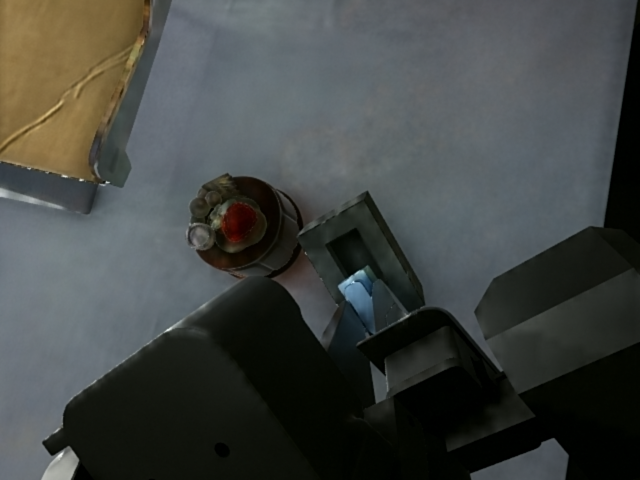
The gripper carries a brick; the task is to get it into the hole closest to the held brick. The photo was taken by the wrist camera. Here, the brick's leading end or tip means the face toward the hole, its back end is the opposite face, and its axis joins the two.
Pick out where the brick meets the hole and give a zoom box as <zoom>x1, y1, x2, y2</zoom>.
<zoom>260, 160, 500, 400</zoom>
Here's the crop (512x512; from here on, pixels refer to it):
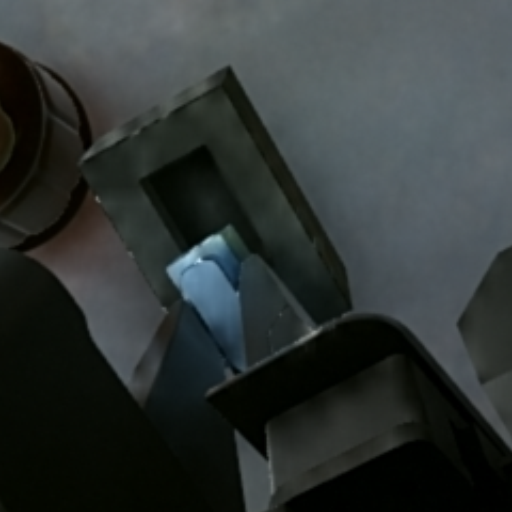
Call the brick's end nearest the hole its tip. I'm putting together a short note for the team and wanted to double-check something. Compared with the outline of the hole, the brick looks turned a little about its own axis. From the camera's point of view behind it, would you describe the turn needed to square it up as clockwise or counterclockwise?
Clockwise
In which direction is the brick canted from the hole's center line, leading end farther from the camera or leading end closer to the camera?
farther
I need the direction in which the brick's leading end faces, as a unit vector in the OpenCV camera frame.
[0.35, -0.15, 0.92]
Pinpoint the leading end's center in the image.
[241, 297]
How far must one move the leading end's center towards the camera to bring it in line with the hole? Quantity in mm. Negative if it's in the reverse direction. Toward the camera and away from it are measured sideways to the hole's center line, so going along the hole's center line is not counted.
+15.1
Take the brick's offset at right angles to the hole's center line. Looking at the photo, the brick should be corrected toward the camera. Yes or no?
Yes
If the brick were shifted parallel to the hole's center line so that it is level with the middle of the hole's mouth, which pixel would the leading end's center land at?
[241, 290]
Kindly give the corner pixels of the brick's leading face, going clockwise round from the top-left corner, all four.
[177, 257], [231, 223], [307, 339], [250, 370]
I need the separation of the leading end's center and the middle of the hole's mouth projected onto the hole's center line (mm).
4.2
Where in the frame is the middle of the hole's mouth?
[207, 223]
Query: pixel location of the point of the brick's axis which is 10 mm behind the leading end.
[230, 310]
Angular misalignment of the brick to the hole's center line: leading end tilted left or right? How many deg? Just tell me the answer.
12° right
